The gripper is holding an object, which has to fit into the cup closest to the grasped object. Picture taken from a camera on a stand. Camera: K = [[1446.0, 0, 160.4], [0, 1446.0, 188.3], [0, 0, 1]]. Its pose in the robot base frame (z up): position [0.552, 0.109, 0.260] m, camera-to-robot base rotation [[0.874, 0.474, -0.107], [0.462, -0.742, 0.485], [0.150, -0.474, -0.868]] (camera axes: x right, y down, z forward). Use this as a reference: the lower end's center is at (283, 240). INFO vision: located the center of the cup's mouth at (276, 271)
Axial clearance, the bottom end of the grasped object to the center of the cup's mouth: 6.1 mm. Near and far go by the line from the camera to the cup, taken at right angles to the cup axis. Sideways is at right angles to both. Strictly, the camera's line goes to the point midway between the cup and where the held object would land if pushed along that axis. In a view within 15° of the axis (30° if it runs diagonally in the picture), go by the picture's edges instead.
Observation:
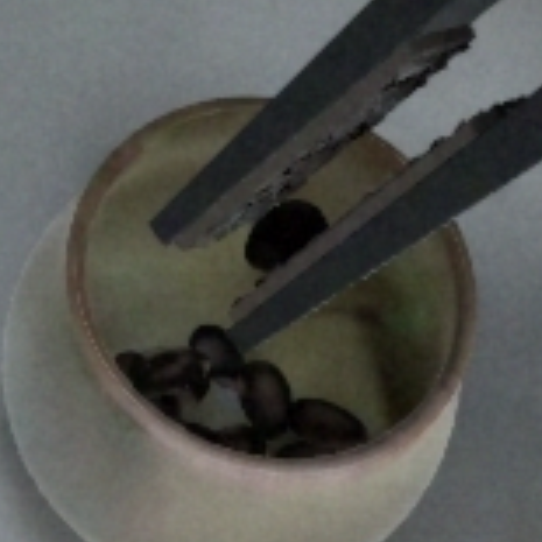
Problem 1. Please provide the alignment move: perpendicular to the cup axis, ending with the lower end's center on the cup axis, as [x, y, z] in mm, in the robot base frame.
[1.3, -2.0, 0.0]
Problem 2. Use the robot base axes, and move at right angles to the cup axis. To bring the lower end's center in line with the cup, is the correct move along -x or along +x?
+x
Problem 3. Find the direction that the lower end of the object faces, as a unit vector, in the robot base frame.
[-0.06, 0.09, -0.99]
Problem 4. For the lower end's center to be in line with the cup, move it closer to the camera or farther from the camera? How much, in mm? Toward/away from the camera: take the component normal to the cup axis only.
closer, 2.1 mm
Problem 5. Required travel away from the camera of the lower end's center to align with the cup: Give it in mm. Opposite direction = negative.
-2.1
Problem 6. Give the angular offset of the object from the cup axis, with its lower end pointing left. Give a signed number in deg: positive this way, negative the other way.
3.1
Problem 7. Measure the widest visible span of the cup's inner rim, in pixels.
389 px
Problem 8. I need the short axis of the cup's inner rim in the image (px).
340 px
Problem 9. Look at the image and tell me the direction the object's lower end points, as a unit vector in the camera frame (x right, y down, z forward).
[-0.16, 0.38, 0.91]
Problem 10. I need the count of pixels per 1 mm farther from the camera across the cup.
5.6
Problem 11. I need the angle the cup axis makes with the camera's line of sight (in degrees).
28.5 degrees
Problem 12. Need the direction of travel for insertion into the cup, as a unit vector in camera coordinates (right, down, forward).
[-0.15, 0.47, 0.87]
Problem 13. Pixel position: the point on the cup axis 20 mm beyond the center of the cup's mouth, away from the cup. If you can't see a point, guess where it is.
(307, 212)
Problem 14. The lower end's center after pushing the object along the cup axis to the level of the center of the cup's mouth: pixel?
(274, 257)
